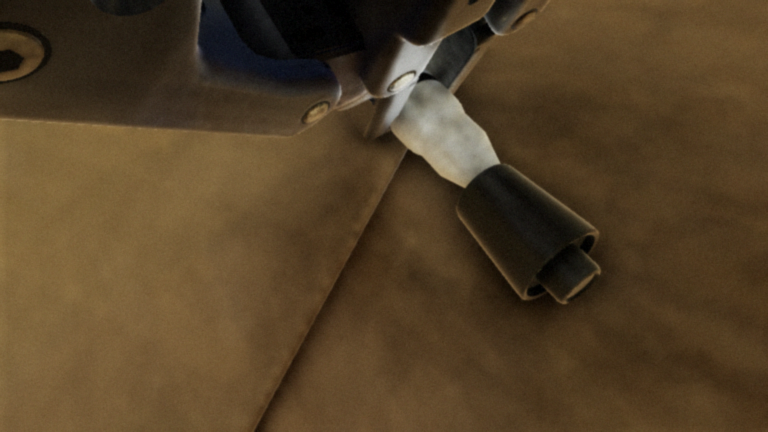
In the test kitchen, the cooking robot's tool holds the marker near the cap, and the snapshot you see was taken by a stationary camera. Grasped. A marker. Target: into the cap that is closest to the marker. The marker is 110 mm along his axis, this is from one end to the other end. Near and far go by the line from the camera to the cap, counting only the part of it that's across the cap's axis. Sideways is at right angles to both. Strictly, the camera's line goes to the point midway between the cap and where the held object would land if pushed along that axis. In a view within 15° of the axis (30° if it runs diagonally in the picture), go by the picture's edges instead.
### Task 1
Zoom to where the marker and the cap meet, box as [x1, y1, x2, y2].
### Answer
[390, 60, 580, 250]
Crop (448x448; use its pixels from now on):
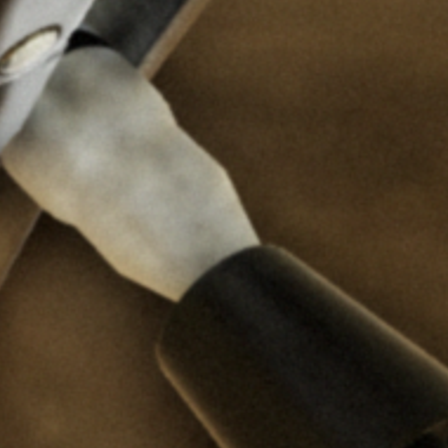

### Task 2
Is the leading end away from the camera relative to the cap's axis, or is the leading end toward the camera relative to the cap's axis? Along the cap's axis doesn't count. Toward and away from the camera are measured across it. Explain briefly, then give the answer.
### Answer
Leading end at (233, 284), cap at (223, 311)
Gap along the axis ≈ 3.2 mm
Pushed straight in, it lands at (256, 305)
Its miss has a component of 18.9 px away from the camera
Scale that way ≈ 4.76 px/mm
Offset = 18.9 / 4.76 = 4.0 mm
=> away

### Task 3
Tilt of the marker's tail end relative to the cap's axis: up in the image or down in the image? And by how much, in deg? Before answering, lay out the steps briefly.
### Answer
Leading end at (233, 284)
30 mm back along its center line: (59, 110)
If it were straight, that would be at (56, 114)
The difference has a component of 5.5 px up in the image
At about 9.34 px/mm, that's 5.5 / 9.34 = 0.6 mm
Its tail end leans asin(0.6 / 30) = 1° that way, so its leading end points down in the image
=> up, 1°

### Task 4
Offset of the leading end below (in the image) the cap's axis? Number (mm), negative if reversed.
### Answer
-2.4

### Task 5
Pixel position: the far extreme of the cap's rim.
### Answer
(248, 334)

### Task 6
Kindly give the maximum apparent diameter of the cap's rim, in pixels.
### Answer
162 px

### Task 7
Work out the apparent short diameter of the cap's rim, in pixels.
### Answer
71 px

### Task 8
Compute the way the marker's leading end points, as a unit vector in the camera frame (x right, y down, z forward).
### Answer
[0.52, 0.67, -0.53]
